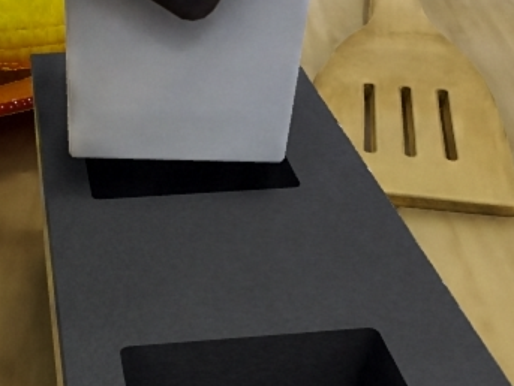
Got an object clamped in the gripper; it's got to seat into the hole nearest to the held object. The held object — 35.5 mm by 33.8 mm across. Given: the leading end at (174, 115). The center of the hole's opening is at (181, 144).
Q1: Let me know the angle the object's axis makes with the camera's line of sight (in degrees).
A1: 65°
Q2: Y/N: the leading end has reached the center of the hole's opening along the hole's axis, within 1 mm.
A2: No
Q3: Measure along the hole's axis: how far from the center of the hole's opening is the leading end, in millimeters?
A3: 6.1 mm
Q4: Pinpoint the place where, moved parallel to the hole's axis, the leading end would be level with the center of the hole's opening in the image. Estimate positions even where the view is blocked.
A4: (172, 147)
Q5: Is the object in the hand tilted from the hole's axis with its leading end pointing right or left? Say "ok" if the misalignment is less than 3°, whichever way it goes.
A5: ok
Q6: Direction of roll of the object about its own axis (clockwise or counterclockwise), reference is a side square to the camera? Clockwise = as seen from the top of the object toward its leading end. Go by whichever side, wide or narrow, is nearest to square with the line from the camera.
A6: Counterclockwise
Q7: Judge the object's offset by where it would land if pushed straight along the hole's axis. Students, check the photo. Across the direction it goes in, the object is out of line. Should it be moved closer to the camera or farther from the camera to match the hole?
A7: Farther
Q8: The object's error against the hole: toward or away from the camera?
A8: Toward
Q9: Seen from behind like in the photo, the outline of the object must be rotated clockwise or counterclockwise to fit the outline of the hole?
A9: counterclockwise
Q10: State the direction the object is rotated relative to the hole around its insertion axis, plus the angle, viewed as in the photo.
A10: clockwise, 8°
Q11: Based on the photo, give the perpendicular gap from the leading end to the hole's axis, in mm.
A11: 1.8 mm
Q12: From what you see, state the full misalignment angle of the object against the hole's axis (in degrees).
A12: 1°
